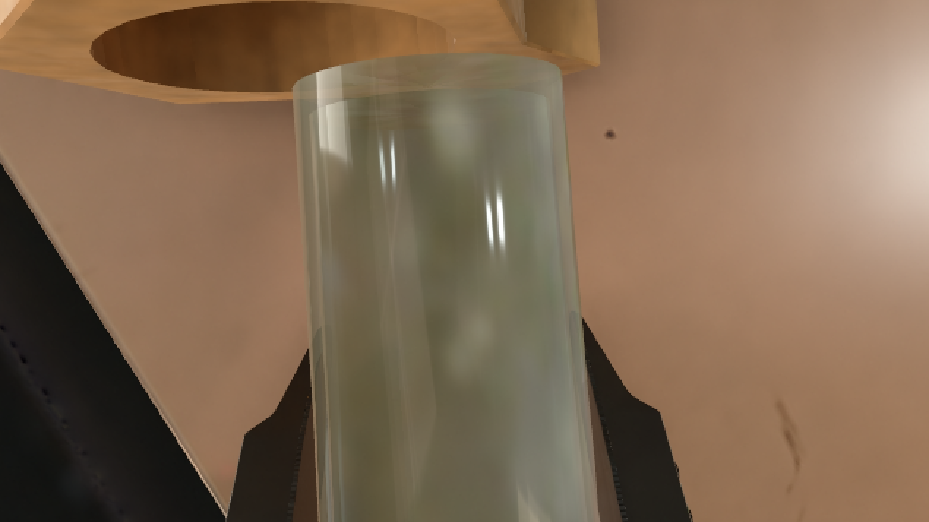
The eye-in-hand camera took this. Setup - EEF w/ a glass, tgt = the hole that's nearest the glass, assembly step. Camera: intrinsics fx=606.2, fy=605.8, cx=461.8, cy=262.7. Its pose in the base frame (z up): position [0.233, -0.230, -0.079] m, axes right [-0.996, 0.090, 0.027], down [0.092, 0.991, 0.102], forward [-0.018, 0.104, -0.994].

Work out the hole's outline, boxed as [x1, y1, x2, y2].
[91, 1, 454, 92]
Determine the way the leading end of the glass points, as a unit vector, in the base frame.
[-0.02, -1.00, -0.01]
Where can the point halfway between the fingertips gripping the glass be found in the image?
(450, 317)
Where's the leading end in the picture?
(428, 87)
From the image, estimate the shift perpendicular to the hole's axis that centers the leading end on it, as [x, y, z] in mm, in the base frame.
[25.8, 0.0, 22.6]
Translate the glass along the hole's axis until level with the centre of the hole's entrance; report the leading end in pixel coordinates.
(427, 72)
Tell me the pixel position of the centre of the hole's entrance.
(286, 58)
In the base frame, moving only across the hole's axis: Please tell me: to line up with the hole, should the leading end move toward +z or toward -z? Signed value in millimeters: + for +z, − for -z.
22.6
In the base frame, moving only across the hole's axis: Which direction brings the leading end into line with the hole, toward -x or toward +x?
+x
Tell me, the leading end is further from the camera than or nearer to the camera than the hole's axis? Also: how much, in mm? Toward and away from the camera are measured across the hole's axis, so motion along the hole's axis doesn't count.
Further, 19.6 mm
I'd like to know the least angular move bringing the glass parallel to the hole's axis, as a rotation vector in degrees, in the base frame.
[-1, 0, 1]
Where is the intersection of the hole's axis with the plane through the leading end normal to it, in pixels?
(289, 76)
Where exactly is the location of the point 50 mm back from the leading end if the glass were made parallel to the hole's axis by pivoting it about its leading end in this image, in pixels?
(448, 303)
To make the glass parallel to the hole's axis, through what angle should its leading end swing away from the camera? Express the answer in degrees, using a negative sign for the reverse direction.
0
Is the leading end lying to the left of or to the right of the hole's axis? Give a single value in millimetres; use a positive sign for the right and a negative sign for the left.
28.2
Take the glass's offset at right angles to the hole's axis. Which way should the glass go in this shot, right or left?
It should go left.
